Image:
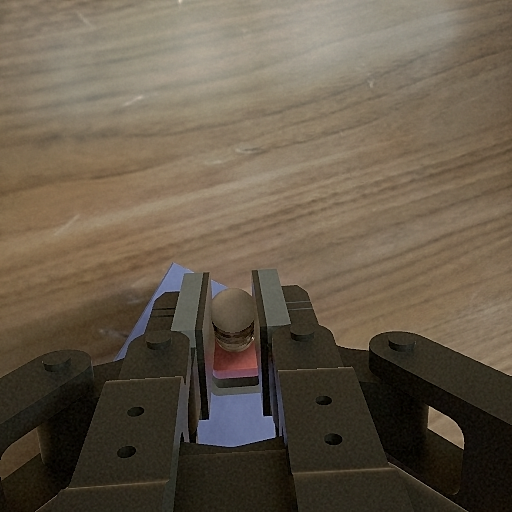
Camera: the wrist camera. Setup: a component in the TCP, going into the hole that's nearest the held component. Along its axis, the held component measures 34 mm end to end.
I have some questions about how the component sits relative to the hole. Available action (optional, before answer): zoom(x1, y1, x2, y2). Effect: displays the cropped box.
zoom(180, 260, 350, 430)
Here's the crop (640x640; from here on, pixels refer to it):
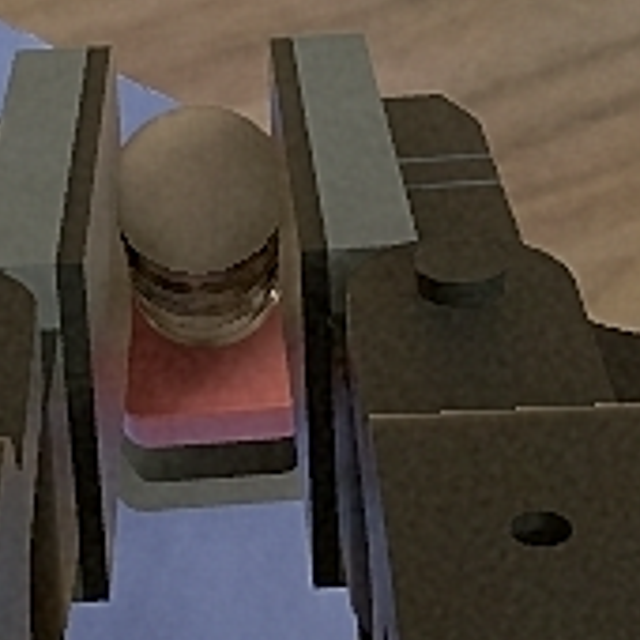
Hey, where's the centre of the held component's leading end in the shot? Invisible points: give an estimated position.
[208, 311]
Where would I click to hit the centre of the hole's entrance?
[211, 349]
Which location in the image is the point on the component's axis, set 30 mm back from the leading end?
[199, 199]
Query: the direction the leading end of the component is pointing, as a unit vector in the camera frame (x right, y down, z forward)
[-0.01, 0.40, 0.92]
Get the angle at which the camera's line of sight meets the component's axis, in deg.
15°
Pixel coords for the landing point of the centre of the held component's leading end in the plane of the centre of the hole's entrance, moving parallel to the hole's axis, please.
[215, 369]
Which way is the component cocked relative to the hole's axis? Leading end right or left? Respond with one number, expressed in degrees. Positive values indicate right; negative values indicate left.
-1
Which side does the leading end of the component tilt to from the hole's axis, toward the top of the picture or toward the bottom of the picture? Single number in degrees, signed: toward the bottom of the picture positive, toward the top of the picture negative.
-1
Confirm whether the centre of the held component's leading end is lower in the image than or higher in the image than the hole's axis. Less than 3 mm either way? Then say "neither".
neither
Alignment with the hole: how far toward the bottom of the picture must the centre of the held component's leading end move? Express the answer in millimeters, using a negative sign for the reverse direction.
-1.9
